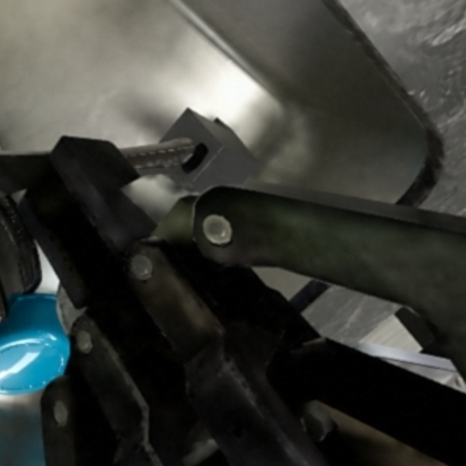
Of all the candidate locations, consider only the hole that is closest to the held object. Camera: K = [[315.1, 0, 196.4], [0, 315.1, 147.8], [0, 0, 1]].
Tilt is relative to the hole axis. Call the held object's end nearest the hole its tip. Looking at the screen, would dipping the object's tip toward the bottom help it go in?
Yes
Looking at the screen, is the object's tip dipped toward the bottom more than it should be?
No
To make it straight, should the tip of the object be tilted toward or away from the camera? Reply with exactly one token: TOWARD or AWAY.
TOWARD
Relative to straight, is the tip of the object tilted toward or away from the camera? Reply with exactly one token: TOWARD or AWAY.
AWAY
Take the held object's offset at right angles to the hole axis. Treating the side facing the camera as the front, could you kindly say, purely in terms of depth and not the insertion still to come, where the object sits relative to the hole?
In front of it
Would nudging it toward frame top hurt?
Yes
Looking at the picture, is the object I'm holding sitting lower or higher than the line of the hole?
higher
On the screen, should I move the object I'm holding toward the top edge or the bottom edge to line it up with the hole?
bottom
